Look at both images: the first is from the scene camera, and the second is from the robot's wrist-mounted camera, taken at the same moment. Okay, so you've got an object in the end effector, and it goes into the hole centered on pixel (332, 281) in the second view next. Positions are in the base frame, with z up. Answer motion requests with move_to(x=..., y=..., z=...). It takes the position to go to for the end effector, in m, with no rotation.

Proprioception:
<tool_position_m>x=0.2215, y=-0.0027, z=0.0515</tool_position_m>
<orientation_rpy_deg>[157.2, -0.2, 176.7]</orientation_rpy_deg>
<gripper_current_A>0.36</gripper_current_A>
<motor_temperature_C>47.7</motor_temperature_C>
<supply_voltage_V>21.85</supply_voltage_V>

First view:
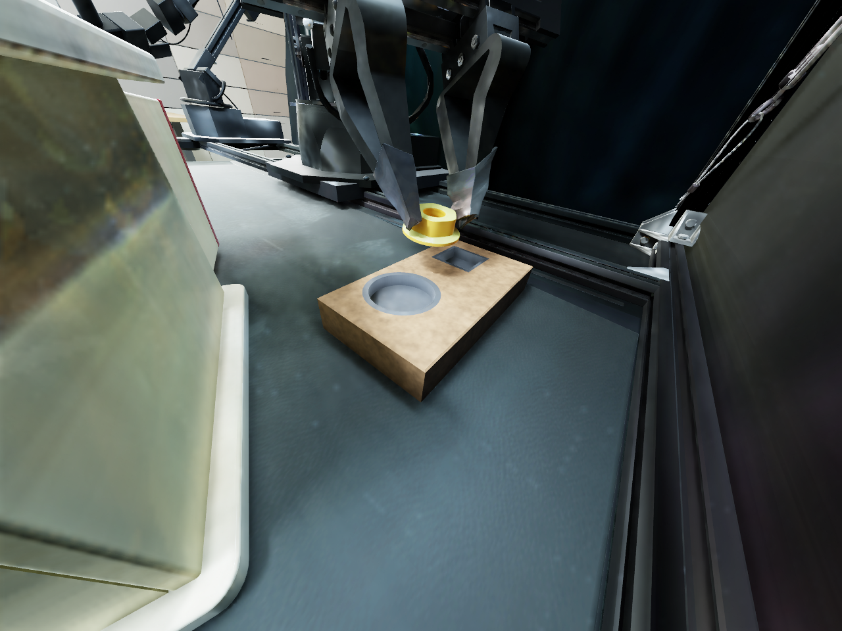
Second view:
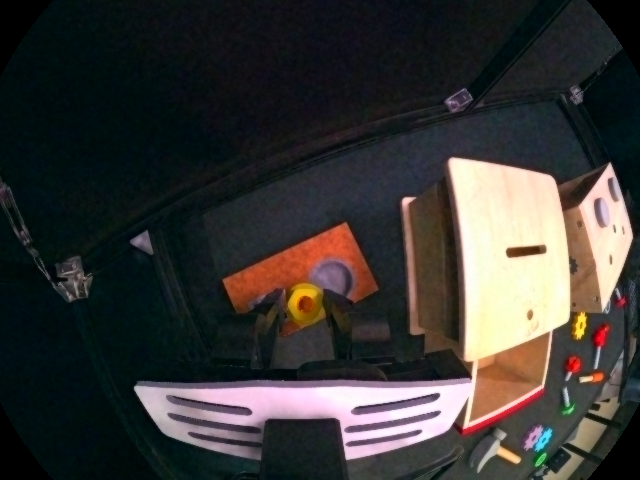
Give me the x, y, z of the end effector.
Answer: x=0.2215, y=-0.0027, z=0.0515
